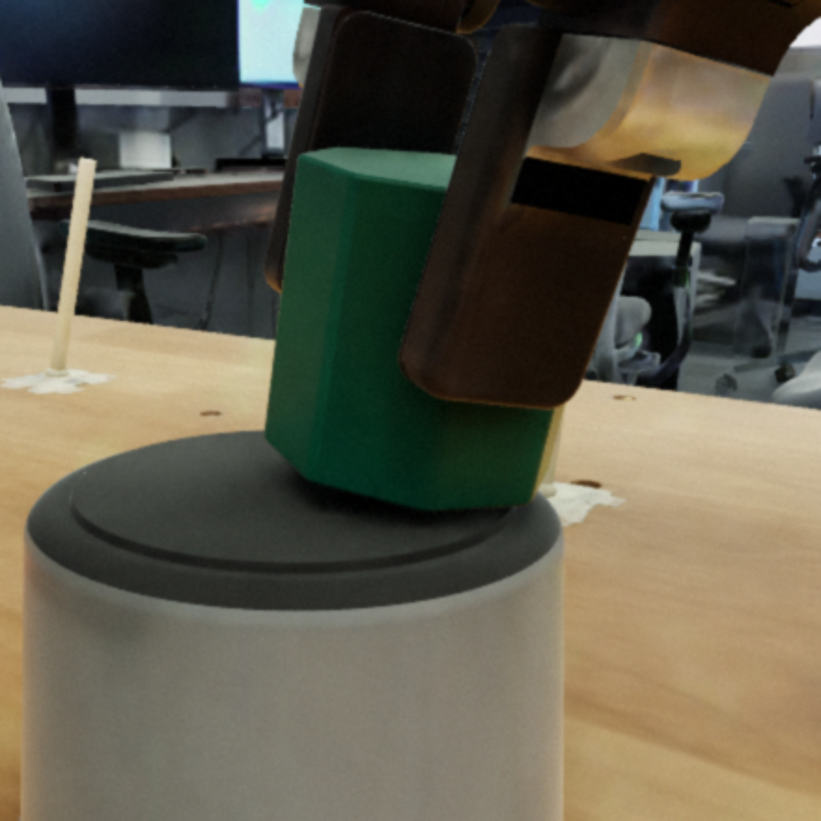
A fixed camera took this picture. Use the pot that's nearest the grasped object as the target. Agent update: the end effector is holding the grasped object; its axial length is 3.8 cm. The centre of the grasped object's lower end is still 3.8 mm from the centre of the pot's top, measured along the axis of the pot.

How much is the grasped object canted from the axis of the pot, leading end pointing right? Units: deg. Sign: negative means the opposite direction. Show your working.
Leading end at (405, 454)
10 mm back along its center line: (418, 386)
If it were straight, that would be at (408, 383)
The difference has a component of 9.2 px right
At about 7.45 px/mm, that's 9.2 / 7.45 = 1.2 mm
Its rear end leans asin(1.2 / 10) = 7° that way, so its leading end points left
Final answer: -7
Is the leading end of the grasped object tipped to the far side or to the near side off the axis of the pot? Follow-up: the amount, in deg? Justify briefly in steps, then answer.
If it were straight, the grasped object would be seen about 74° from end-on
It's seen about 70° from end-on
Its rear end leans 74 - 70 = 4° to the near side, so its leading end points to the far side
Final answer: Far side, 4°
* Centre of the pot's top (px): (290, 483)
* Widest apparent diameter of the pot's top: 449 px
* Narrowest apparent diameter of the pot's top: 134 px
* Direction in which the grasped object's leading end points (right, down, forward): [-0.10, 0.89, 0.45]
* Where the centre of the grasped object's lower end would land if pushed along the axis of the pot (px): (404, 480)
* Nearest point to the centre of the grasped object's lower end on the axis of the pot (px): (290, 457)
